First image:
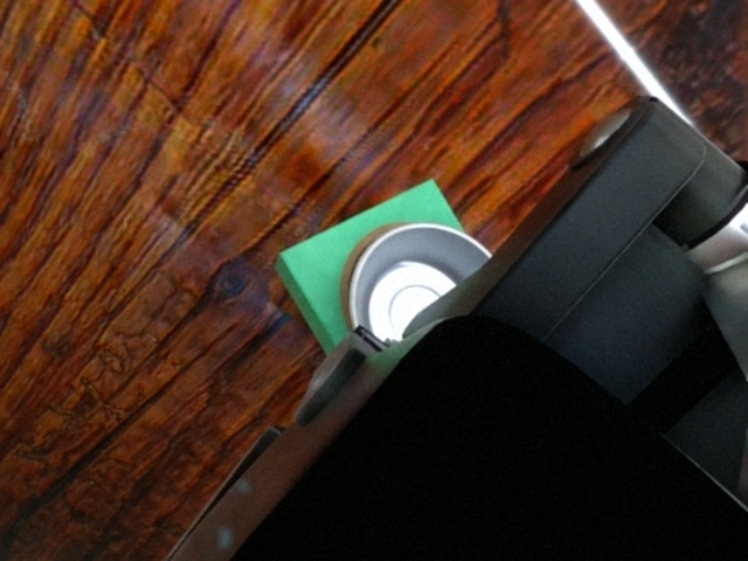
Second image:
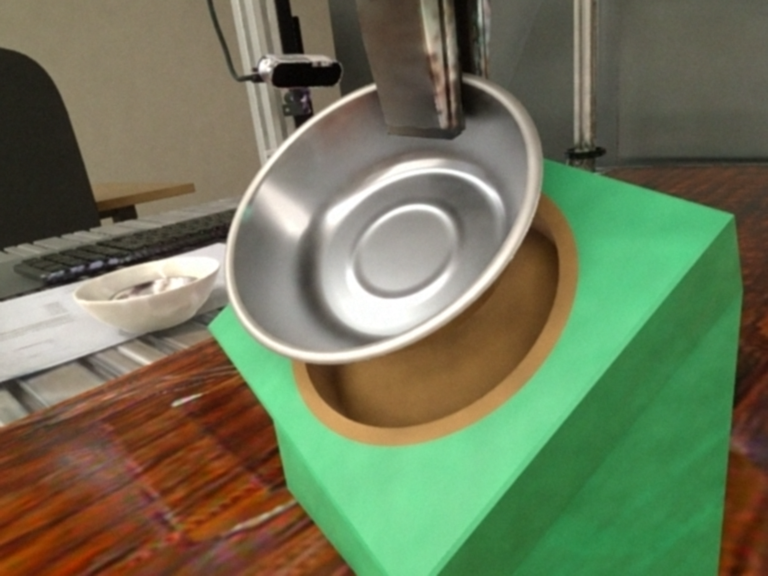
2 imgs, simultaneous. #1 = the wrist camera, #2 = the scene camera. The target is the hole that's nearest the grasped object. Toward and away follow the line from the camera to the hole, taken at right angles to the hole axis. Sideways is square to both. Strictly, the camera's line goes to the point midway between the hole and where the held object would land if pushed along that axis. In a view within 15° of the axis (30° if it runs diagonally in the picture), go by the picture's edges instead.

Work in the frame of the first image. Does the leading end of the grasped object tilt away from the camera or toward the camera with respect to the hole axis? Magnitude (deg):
away, 1 degree
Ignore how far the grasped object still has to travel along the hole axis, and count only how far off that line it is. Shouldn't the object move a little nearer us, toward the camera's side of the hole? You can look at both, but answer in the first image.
No
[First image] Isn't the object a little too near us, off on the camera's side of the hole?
Yes
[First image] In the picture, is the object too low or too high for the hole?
It's too low in the picture.
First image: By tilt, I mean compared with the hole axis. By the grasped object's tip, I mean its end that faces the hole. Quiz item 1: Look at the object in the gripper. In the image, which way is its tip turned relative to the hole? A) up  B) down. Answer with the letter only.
B
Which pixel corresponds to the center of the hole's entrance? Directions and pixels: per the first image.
x=415, y=295
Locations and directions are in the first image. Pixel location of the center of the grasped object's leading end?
x=419, y=317
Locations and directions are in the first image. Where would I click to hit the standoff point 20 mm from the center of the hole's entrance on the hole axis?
x=436, y=287
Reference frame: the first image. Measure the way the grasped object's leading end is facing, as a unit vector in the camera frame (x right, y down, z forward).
[-0.29, 0.32, 0.90]
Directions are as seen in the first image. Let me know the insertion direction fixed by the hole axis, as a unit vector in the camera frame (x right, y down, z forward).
[-0.35, 0.21, 0.91]
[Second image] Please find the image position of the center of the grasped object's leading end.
x=404, y=251
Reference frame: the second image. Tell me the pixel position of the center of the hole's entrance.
x=417, y=292
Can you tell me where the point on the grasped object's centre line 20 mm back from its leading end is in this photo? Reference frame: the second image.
x=367, y=203
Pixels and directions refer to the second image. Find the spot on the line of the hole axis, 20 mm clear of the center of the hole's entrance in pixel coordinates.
x=374, y=242
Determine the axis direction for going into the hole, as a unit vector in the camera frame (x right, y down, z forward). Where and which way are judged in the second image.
[0.50, 0.54, 0.68]
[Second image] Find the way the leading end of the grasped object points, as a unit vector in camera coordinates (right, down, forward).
[0.43, 0.48, 0.77]
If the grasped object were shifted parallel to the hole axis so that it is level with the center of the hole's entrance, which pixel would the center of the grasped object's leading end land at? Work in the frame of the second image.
x=412, y=260
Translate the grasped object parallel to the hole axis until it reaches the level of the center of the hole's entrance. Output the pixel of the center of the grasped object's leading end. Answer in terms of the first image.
x=415, y=318
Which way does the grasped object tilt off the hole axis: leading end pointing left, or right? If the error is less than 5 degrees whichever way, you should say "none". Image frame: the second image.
none
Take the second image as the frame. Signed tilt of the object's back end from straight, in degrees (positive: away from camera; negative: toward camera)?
-7°
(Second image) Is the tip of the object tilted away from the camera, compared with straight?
Yes
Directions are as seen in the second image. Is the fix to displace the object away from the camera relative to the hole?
No
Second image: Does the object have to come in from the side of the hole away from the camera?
Yes
